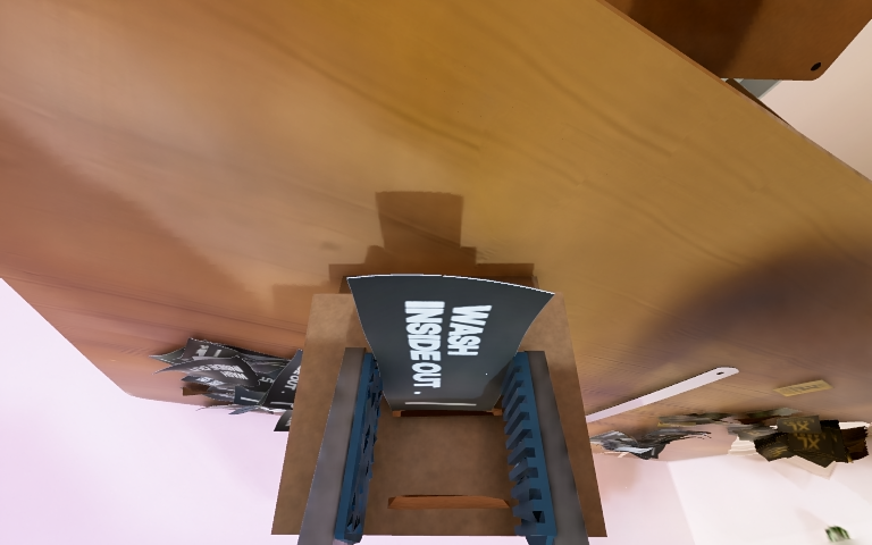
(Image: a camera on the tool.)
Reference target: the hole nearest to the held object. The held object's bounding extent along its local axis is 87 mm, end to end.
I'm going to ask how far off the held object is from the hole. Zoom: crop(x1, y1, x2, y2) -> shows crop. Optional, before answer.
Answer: crop(290, 235, 600, 545)
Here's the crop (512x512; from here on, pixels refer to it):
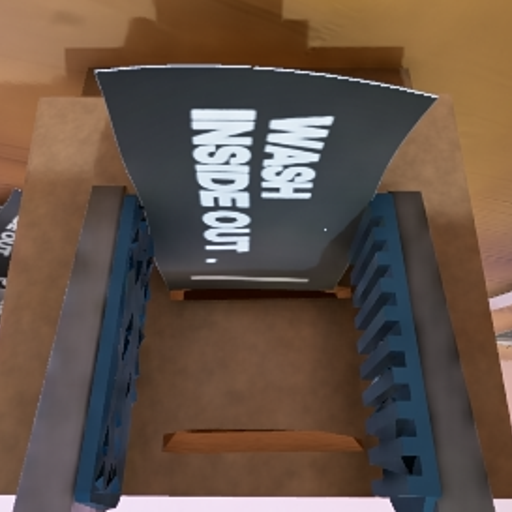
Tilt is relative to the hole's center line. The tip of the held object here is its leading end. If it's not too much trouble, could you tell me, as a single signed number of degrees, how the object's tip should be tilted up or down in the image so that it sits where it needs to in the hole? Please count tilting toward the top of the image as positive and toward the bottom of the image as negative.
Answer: +12°
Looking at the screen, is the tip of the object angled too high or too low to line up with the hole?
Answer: Too low
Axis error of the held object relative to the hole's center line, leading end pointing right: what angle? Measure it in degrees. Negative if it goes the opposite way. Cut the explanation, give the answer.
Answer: -2
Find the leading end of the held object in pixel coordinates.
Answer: [250, 289]
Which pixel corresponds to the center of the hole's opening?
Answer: [260, 289]
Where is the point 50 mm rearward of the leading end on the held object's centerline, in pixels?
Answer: [255, 204]
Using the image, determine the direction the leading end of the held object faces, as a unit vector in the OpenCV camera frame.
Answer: [0.00, 0.62, 0.79]
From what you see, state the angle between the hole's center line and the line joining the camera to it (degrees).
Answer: 3°
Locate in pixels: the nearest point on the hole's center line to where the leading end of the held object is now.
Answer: [260, 289]
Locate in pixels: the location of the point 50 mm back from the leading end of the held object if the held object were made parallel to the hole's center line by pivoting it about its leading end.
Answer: [247, 270]
